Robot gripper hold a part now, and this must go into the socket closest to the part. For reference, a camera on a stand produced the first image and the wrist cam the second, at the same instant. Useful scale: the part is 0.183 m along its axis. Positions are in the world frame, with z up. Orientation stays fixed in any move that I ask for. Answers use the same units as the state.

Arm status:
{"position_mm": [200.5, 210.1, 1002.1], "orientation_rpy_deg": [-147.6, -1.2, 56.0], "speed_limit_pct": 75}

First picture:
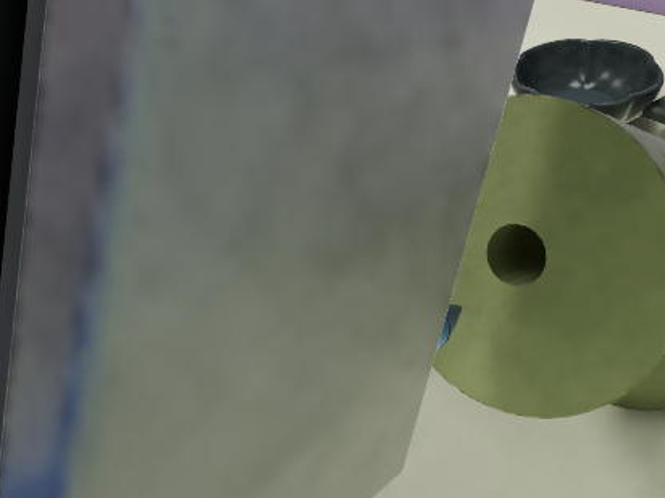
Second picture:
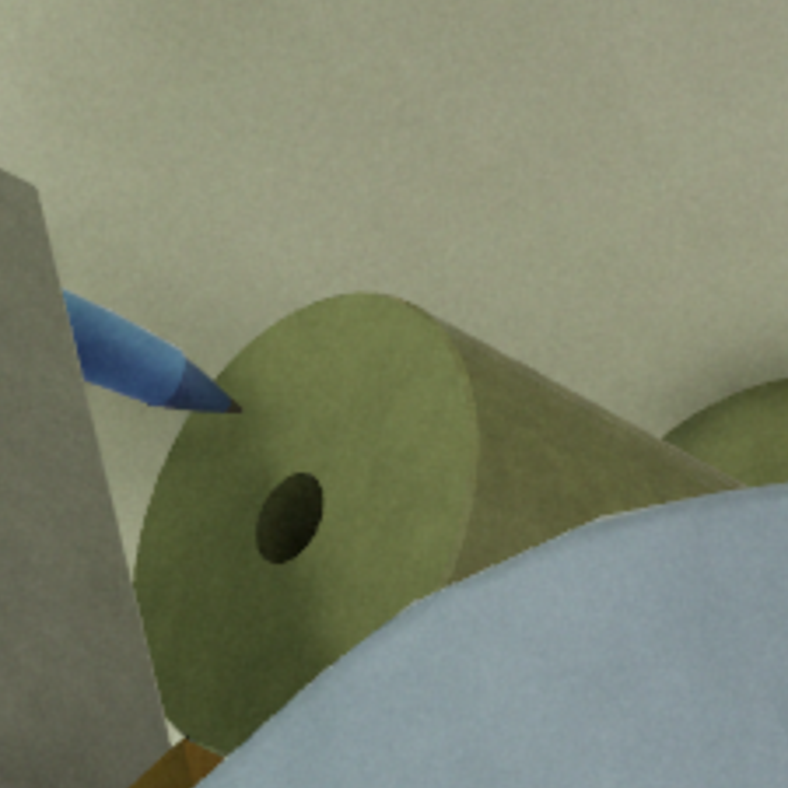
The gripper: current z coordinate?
1002.1
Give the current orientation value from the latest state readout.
[-147.6, -1.2, 56.0]
